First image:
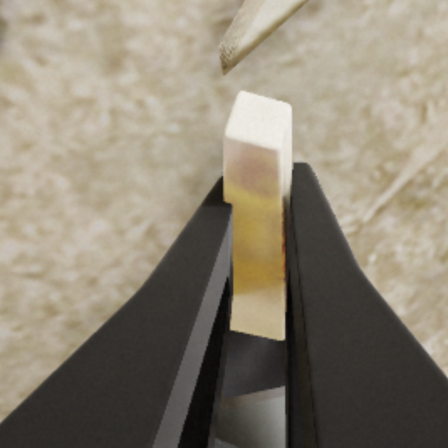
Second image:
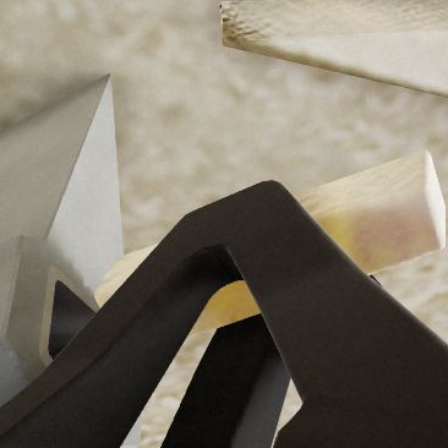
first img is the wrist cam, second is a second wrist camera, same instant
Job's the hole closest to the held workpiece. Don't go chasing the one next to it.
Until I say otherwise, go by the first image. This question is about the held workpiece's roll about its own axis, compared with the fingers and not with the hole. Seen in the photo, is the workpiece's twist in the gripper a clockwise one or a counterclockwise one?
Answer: It's a clockwise twist.

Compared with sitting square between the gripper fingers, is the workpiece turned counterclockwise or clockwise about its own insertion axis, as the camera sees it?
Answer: Clockwise

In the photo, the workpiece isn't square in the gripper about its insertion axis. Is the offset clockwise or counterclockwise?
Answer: Clockwise

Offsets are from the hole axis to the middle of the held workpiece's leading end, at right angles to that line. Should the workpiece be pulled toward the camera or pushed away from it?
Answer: pulled

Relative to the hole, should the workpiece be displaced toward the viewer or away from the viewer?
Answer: Toward the viewer

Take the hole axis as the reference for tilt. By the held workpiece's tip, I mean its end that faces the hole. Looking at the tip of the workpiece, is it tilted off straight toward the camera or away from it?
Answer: Away

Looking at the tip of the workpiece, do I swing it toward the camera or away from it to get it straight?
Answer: Toward

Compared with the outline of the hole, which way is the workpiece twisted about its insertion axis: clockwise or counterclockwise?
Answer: It's twisted clockwise.

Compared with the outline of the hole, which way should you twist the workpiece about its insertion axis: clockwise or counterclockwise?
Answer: Twist it counterclockwise.

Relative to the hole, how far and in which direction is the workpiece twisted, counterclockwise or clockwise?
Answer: It's twisted 21° clockwise.
